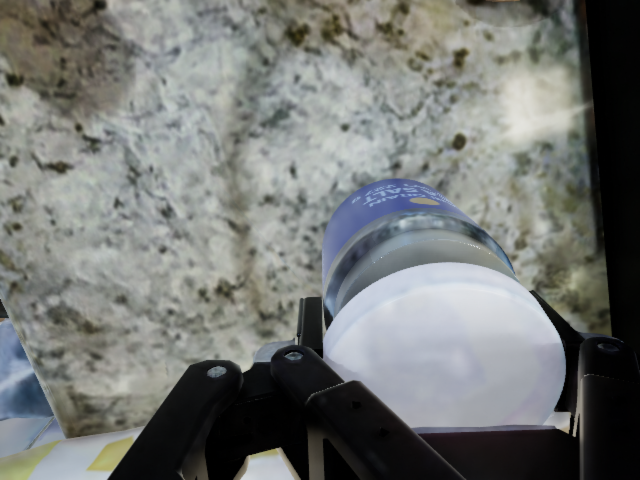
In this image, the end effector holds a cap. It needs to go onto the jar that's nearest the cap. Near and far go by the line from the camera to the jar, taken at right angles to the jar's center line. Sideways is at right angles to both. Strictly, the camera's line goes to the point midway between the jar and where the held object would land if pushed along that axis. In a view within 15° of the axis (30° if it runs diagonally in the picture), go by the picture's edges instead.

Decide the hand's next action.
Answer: Swing the cap's back end 4° right and 8° closer to the camera, pivoting on its leading end. Shift the cap 3.6 mm right and 4.6 mm closer to the camera. Then push it straight on.
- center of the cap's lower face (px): x=433, y=363
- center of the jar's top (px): x=431, y=332
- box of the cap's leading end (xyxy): [318, 262, 550, 445]
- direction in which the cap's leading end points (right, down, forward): [-0.01, -0.43, 0.91]
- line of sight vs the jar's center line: 30°
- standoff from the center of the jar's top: 8.2 mm
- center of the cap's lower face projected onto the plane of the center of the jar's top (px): x=426, y=349
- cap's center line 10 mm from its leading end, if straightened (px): x=441, y=383
